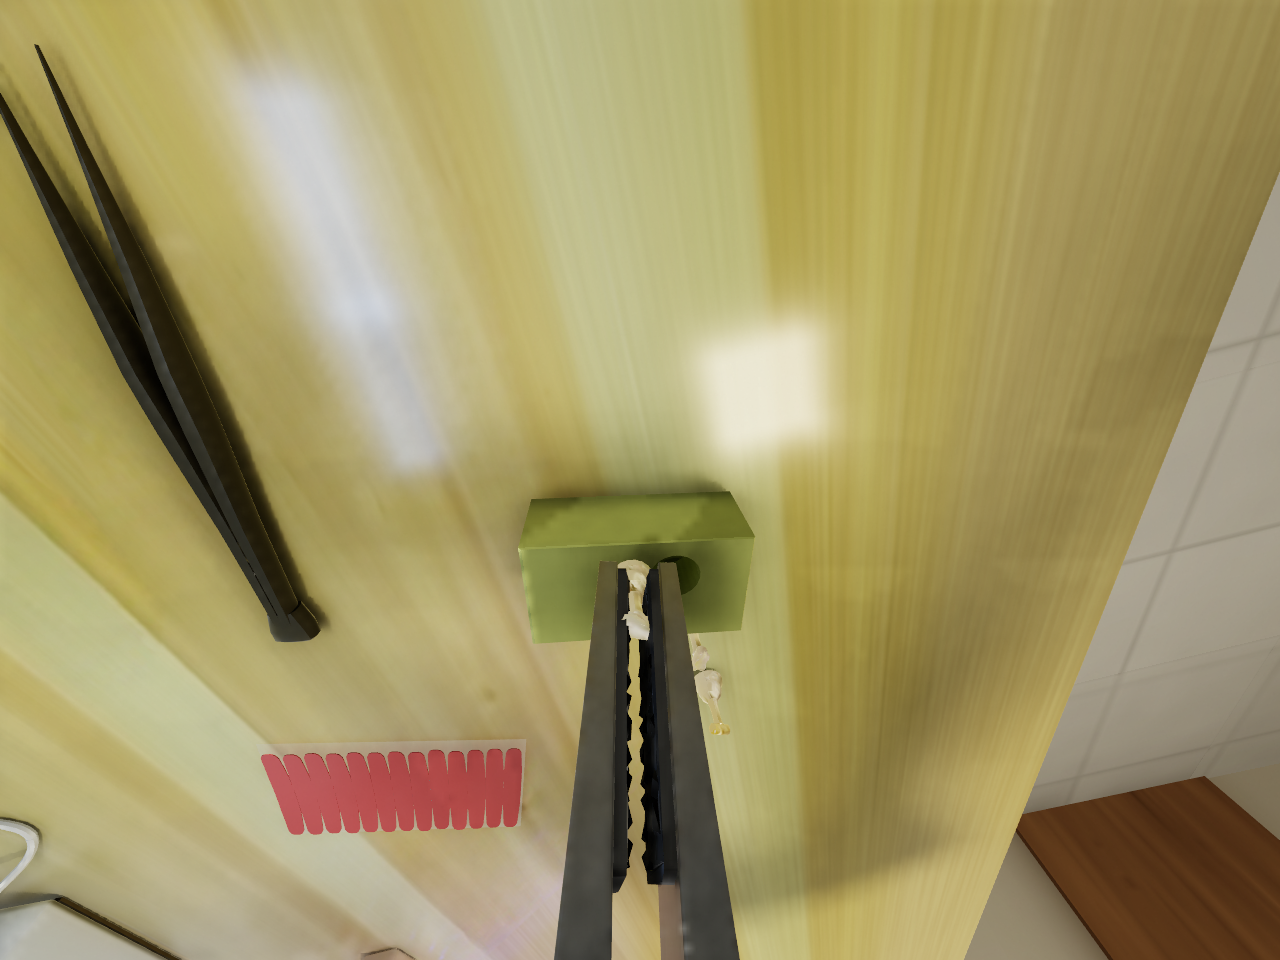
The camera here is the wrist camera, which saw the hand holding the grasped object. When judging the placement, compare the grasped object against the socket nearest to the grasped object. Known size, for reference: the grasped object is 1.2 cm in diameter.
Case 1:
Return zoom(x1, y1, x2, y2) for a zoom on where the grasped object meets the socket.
zoom(490, 480, 730, 720)
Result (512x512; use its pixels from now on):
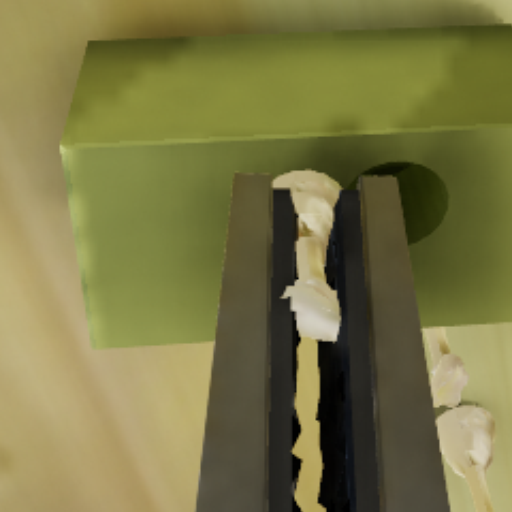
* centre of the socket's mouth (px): (394, 205)
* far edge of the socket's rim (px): (400, 247)
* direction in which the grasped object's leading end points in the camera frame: [-0.07, -0.19, 0.98]
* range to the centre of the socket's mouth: 12.1 cm
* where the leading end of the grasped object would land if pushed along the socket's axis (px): (300, 194)
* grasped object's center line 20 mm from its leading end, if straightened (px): (316, 347)
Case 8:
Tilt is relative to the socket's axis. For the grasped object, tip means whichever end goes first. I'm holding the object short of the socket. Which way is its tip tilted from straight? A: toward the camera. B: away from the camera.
B
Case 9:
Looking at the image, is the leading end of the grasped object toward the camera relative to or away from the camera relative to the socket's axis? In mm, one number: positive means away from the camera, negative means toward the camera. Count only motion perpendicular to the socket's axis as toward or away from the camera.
-4.4
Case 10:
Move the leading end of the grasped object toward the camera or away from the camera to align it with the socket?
away
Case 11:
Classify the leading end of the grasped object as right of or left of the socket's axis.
left
